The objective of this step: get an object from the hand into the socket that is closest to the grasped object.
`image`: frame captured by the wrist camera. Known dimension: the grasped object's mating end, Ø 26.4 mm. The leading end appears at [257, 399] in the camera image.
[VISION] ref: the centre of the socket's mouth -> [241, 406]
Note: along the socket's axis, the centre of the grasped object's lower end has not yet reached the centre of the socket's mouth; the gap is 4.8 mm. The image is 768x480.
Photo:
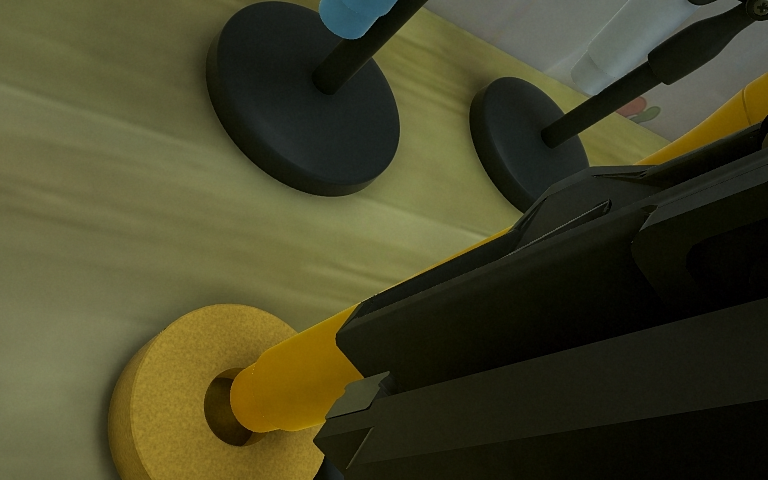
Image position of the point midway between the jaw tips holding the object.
[645, 228]
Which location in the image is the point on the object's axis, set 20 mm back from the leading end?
[289, 386]
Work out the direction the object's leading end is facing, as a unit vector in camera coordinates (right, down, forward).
[-0.69, 0.38, 0.62]
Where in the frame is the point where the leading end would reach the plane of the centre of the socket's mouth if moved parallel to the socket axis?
[251, 401]
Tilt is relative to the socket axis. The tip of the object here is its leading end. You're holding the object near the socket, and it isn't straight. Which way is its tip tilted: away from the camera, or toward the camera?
toward
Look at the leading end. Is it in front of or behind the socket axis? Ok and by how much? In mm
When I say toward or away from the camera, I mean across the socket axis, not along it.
5 mm behind
